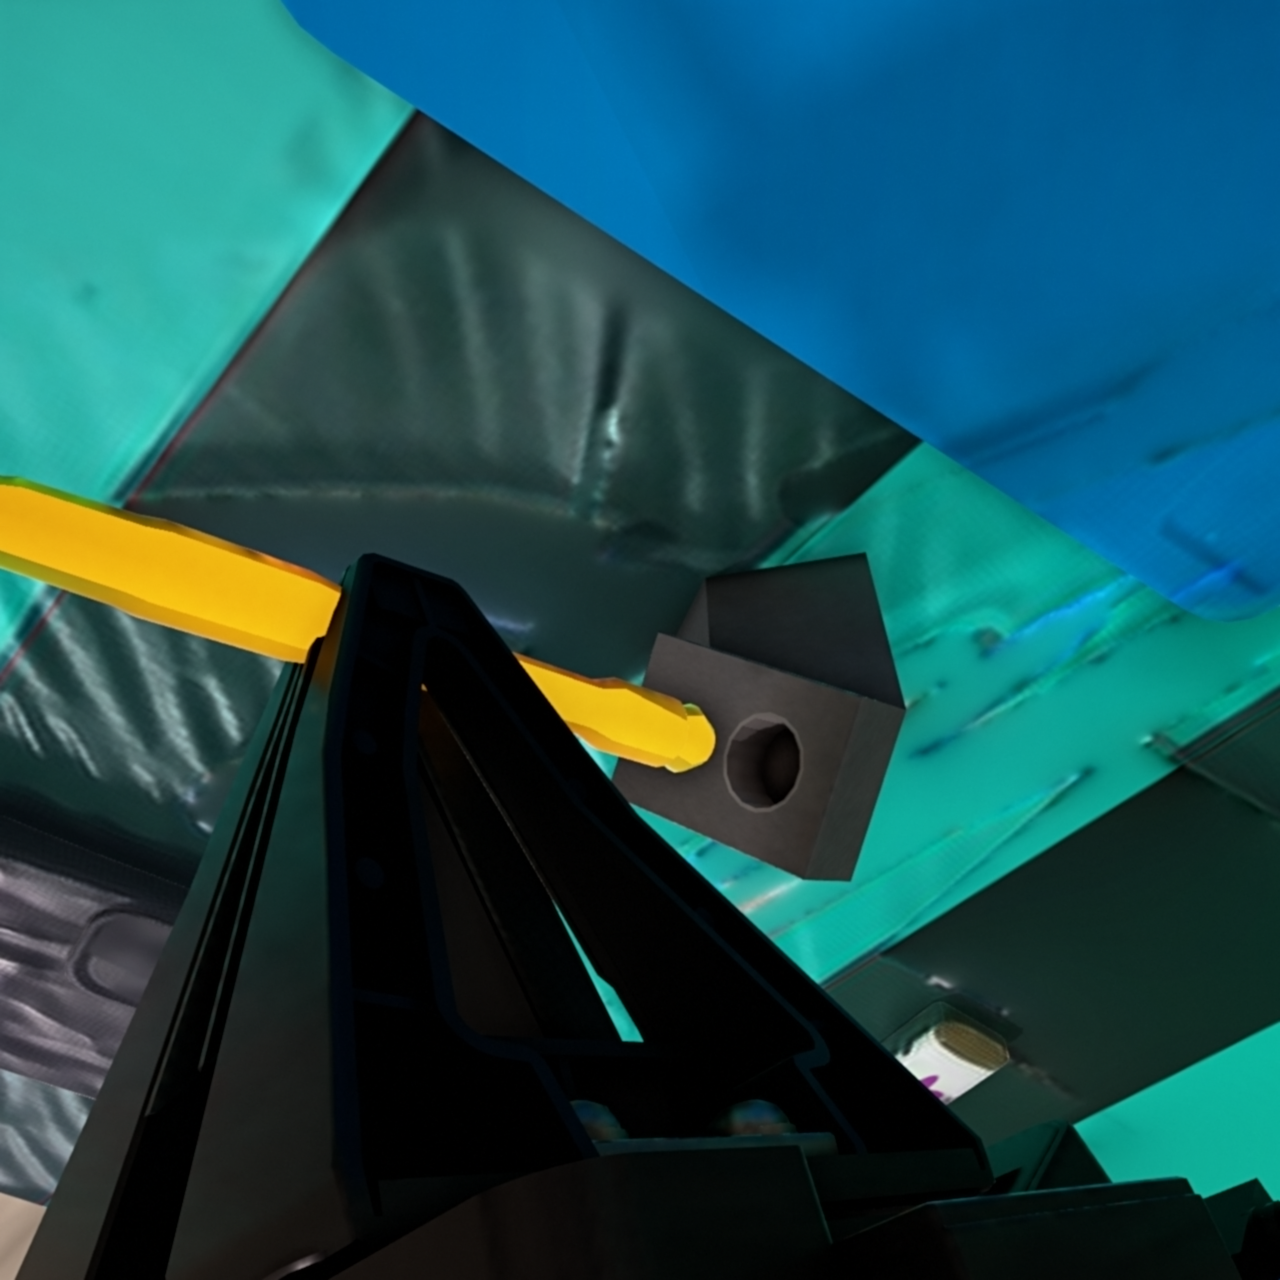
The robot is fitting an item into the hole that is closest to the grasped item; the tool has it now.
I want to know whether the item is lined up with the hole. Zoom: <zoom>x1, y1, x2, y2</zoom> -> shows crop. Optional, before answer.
<zoom>480, 530, 890, 940</zoom>
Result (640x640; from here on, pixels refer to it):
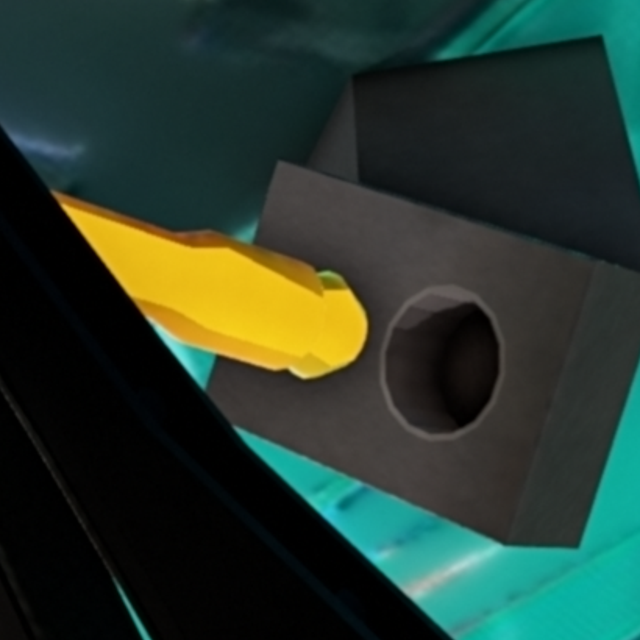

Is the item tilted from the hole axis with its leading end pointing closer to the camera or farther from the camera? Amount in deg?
closer, 13 degrees

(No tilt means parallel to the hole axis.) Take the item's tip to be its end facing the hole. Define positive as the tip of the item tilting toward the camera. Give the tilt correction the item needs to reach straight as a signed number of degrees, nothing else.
-13

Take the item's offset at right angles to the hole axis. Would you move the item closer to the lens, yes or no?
Yes

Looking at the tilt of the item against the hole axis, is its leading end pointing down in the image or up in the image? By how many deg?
down, 5 degrees

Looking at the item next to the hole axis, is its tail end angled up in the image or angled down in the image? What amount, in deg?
up, 5 degrees

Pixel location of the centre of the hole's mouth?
(441, 362)

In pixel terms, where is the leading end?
(344, 333)

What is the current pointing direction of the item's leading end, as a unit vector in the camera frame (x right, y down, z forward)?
[0.72, 0.27, 0.64]

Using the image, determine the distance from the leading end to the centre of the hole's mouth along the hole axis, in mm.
9.6 mm

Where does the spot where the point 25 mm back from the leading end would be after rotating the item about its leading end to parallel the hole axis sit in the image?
(172, 299)

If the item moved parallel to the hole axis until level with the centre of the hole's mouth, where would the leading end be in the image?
(400, 344)
